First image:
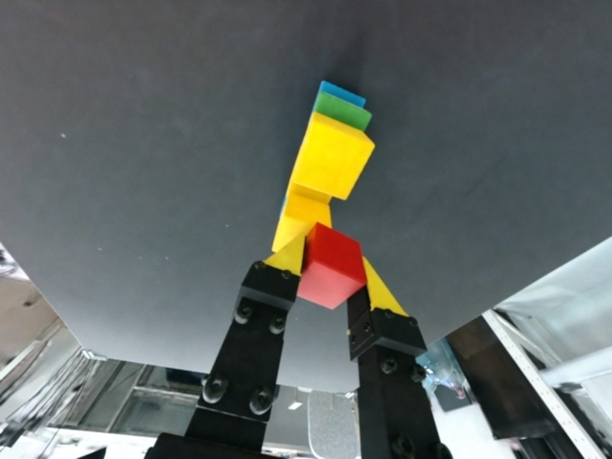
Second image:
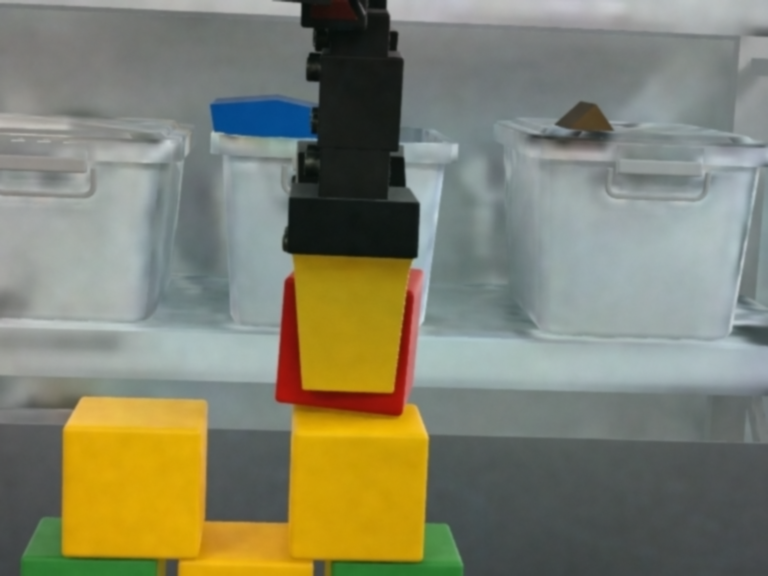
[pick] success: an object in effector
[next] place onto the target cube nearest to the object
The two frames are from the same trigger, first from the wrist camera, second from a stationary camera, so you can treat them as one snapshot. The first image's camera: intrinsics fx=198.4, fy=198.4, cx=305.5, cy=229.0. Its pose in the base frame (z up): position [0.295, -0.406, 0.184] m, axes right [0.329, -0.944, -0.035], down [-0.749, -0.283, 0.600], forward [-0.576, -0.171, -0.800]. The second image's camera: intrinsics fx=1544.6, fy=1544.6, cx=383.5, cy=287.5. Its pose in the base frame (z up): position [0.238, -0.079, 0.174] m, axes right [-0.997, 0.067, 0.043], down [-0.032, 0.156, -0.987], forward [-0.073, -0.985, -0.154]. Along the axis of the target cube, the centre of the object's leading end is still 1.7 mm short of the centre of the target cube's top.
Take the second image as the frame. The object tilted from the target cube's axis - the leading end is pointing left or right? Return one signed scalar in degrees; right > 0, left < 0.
-3
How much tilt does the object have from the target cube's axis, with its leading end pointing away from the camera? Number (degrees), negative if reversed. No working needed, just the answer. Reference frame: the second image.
3
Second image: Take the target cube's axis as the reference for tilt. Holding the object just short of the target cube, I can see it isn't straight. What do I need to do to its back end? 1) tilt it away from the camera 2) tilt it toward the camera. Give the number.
1
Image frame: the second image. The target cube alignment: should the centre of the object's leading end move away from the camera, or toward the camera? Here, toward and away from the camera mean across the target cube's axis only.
toward
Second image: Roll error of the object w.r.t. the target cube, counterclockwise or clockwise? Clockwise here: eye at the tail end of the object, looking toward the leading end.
clockwise
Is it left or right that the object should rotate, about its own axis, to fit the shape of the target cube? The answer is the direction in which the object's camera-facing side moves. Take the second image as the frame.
right
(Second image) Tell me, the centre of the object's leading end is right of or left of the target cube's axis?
left
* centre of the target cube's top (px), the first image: (300, 241)
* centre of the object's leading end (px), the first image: (325, 247)
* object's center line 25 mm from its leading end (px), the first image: (324, 280)
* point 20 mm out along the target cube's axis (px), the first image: (298, 265)
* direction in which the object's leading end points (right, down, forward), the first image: [0.09, -0.62, 0.78]
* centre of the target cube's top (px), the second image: (358, 416)
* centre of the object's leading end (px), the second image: (345, 394)
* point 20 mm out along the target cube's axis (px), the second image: (361, 331)
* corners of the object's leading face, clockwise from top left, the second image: (294, 372), (413, 385), (402, 418), (273, 403)
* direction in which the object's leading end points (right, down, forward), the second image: [-0.09, 0.98, 0.20]
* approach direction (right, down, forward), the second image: [-0.04, 0.99, 0.15]
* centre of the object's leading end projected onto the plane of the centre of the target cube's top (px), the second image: (345, 401)
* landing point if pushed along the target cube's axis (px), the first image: (325, 245)
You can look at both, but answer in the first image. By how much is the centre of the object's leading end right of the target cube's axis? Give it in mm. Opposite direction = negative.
15.5
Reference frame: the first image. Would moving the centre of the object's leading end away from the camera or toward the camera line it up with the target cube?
toward
